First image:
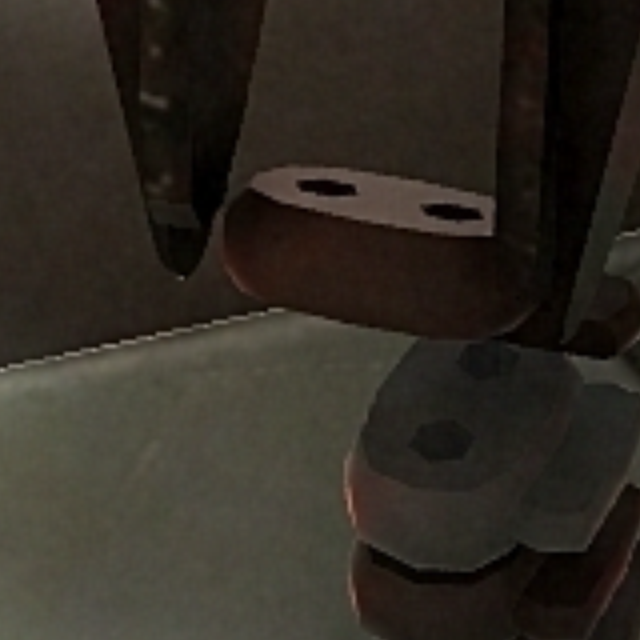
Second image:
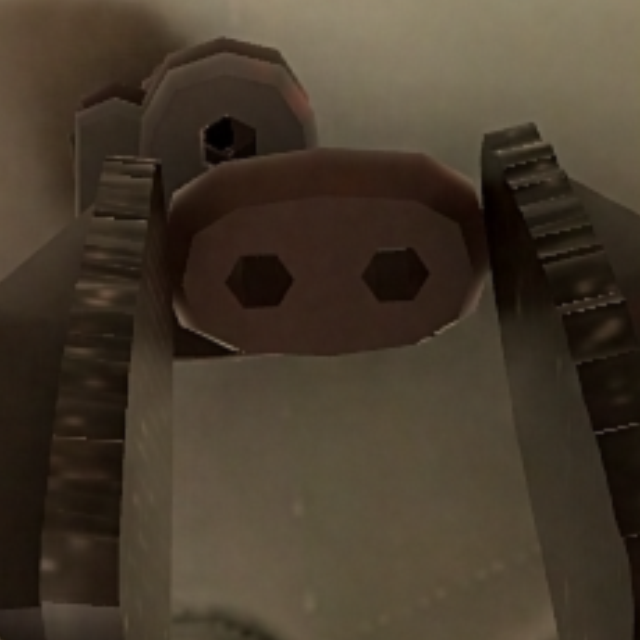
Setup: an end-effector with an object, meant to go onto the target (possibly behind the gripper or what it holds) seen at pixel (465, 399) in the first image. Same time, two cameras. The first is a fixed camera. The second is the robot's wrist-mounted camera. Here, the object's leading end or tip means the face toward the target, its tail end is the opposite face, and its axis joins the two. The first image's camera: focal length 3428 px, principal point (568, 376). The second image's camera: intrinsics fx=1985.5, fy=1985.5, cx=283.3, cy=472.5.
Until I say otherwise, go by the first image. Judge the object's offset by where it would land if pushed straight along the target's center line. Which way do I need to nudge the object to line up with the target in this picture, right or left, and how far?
Right, 5.5 mm
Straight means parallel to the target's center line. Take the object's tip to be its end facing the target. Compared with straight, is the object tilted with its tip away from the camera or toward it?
It's tilted with its tip toward the camera.
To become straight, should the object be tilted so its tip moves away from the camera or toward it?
It should be tilted so its tip moves away from the camera.
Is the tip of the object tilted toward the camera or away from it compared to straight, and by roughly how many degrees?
Toward the camera, 21.7°
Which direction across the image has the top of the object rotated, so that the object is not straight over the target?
Right
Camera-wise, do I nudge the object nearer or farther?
nearer
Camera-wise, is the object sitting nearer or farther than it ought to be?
farther
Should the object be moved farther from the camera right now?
No
